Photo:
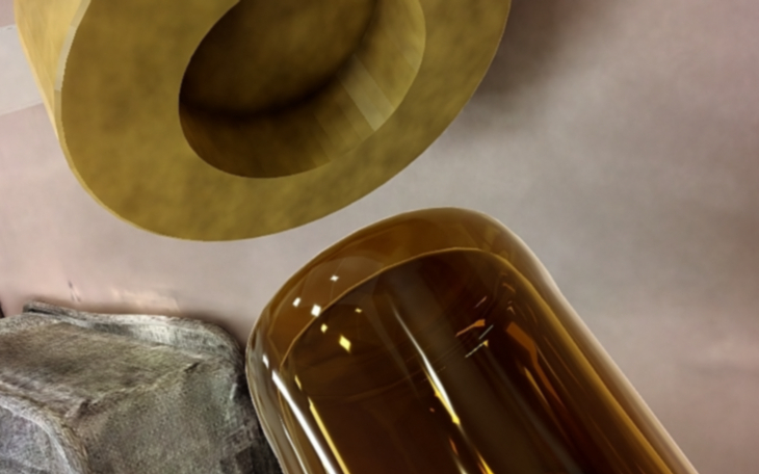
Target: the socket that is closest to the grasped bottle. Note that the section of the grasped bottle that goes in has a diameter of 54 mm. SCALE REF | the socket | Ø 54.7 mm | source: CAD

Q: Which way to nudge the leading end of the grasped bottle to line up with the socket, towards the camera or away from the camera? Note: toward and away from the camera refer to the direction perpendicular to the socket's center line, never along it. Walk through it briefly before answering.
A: Leading end at [377, 300], socket at [309, 83]
Gap along the axis ≈ 47.8 mm
Pushed straight in, it lands at [269, 120]
Its miss has a component of 10.0 px away from the camera
Scale that way ≈ 3.27 px/mm
Offset = 10.0 / 3.27 = 3.1 mm
So: Towards

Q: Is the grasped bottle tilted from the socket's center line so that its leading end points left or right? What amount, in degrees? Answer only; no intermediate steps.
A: 1 deg right

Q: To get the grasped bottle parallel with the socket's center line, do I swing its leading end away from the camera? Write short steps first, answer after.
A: Leading end at [377, 300]
30 mm back along its center line: [461, 446]
If it were straight, that would be at [466, 448]
The difference has a component of 3.5 px towards the camera
At about 1.38 px/mm, that's 3.5 / 1.38 = 2.5 mm
Its back end leans asin(2.5 / 30) = 5° that way, so its leading end points away from the camera
So: No

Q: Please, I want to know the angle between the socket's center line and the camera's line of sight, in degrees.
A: 49

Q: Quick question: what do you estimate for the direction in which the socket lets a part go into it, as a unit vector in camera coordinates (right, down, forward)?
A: [-0.47, -0.75, 0.47]
